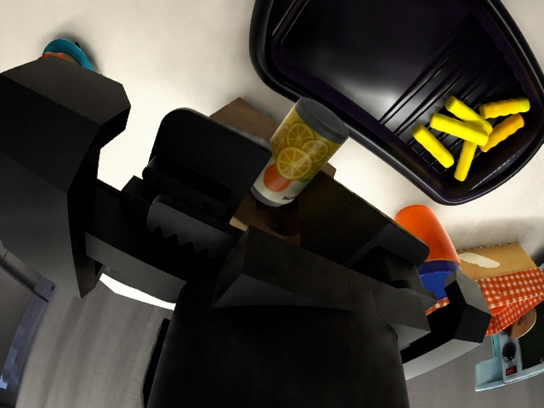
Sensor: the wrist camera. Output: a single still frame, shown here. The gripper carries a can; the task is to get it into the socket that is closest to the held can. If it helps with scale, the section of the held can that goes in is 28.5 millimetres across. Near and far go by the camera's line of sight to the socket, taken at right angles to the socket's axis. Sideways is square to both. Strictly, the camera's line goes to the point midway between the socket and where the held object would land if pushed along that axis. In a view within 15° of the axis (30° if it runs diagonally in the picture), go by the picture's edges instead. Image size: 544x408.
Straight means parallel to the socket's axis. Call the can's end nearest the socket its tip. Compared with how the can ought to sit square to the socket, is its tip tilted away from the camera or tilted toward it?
Toward it
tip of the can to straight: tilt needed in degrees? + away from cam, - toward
+4.9°
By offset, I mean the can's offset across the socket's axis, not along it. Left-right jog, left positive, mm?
-13.7 mm
